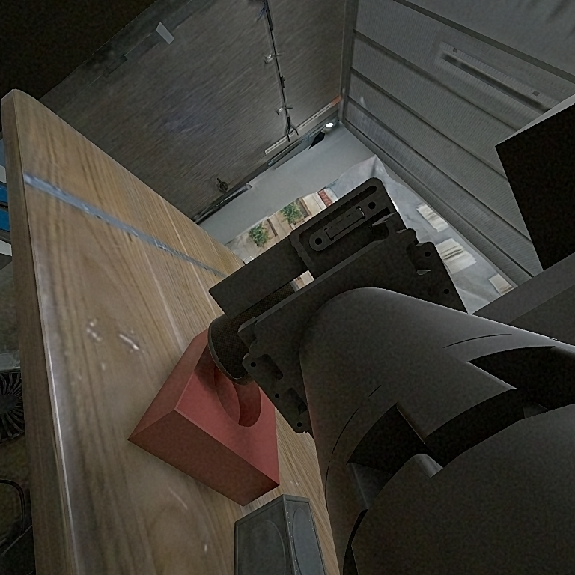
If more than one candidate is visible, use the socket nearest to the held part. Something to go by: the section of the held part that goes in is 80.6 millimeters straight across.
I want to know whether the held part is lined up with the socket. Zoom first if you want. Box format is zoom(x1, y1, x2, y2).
zoom(130, 280, 320, 470)
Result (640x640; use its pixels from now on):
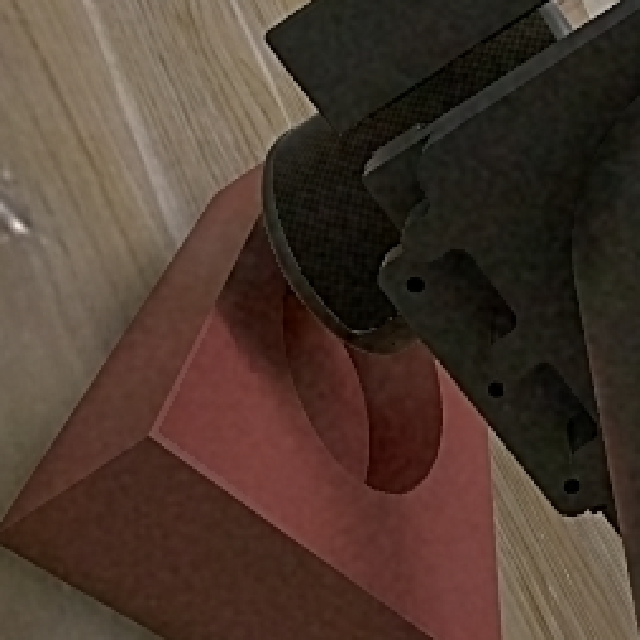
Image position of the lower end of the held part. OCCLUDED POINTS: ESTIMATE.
[344, 238]
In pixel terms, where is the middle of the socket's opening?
[371, 353]
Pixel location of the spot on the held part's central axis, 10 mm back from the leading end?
[368, 222]
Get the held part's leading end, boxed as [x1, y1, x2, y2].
[256, 137, 414, 357]
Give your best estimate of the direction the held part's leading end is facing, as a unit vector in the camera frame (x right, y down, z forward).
[-0.83, 0.55, 0.06]
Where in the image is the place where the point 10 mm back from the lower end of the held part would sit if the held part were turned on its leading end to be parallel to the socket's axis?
[368, 222]
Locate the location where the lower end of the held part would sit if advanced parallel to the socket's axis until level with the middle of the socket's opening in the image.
[295, 270]
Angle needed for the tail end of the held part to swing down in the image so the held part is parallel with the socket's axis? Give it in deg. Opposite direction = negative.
-1
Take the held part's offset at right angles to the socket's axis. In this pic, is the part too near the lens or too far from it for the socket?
Too near
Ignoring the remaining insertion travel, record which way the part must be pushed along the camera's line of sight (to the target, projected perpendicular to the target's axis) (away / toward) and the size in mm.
Away, 17.8 mm
